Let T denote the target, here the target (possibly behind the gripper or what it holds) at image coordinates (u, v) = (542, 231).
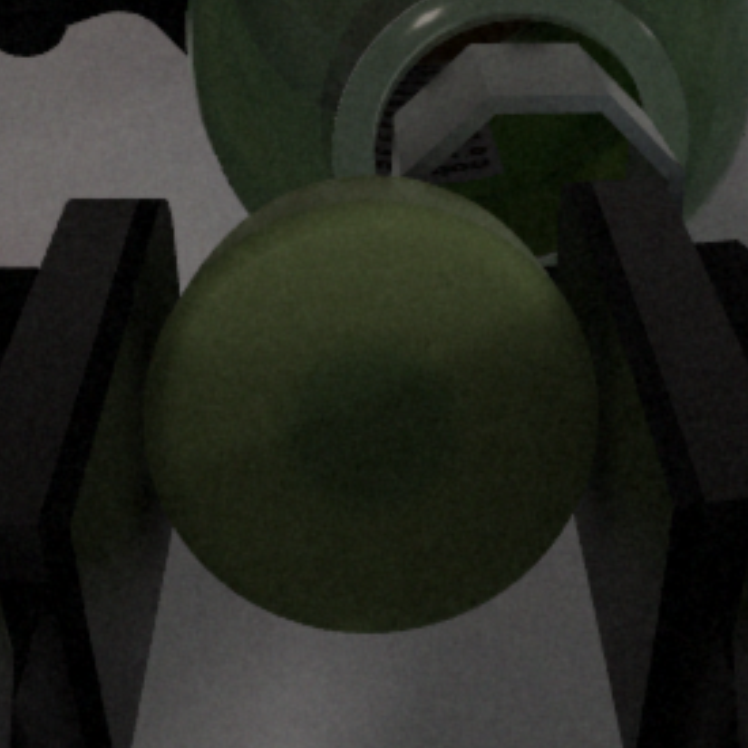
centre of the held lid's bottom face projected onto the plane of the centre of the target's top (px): [367, 320]
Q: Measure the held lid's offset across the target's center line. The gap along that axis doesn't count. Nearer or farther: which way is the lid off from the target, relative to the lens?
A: Farther
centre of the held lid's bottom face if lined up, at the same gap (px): [557, 275]
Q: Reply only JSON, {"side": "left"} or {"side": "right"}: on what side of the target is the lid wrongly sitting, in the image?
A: {"side": "left"}
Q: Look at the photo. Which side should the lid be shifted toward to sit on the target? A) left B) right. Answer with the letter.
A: B
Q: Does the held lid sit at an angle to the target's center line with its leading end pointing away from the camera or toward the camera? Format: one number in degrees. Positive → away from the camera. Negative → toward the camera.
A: 16.8
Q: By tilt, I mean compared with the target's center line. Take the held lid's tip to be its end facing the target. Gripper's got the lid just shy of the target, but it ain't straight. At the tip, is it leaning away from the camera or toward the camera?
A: Away
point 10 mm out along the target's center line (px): [561, 286]
